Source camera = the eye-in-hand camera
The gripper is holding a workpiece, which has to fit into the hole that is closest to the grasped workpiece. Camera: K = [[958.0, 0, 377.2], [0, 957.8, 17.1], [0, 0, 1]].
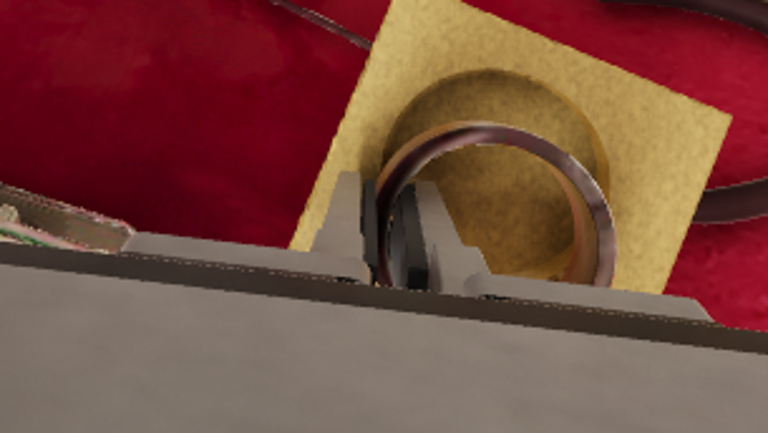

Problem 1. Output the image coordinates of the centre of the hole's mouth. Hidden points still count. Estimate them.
(496, 178)
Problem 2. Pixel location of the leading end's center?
(480, 227)
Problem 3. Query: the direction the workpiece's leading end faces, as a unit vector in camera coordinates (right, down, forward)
[-0.03, 0.03, 1.00]
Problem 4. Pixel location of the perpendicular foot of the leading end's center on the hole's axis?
(498, 180)
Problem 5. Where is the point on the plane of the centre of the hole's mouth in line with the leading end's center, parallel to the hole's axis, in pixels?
(478, 224)
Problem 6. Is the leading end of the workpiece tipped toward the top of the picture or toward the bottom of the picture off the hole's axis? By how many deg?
0°
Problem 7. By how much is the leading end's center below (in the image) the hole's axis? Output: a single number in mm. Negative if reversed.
9.2
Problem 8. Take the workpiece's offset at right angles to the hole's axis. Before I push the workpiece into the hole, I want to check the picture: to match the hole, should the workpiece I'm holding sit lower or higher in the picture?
higher
